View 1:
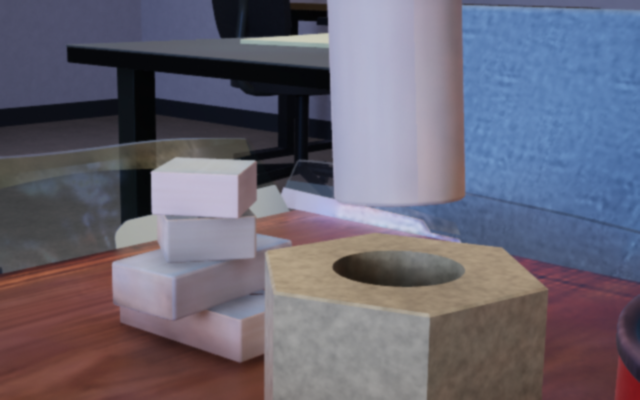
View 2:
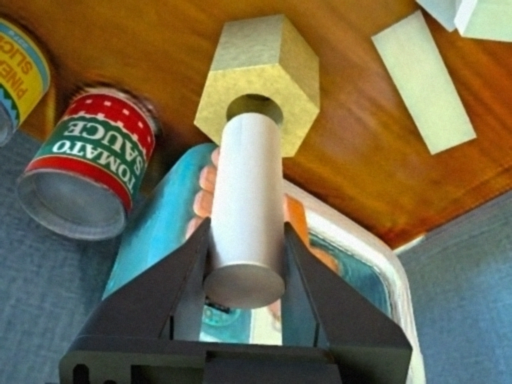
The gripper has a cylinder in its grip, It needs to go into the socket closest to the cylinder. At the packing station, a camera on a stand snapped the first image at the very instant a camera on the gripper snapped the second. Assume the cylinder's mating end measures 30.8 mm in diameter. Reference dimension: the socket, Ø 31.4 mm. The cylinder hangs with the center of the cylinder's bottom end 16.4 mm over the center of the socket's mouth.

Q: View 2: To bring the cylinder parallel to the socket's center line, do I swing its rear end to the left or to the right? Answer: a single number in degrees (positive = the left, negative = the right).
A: 5
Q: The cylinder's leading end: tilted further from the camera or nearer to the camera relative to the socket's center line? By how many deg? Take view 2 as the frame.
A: further, 4°
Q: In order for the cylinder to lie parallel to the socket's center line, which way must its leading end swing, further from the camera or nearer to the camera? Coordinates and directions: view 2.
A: nearer
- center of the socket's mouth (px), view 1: (398, 267)
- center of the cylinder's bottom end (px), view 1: (399, 199)
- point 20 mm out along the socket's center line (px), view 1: (401, 183)
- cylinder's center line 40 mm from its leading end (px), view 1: (395, 24)
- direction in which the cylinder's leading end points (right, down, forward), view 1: [0.03, 0.99, 0.12]
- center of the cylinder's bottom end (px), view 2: (251, 136)
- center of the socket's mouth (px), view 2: (254, 118)
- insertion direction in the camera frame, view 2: [0.09, -0.73, 0.68]
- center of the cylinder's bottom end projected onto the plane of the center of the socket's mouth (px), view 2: (254, 117)
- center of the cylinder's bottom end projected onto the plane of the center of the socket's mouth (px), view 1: (397, 267)
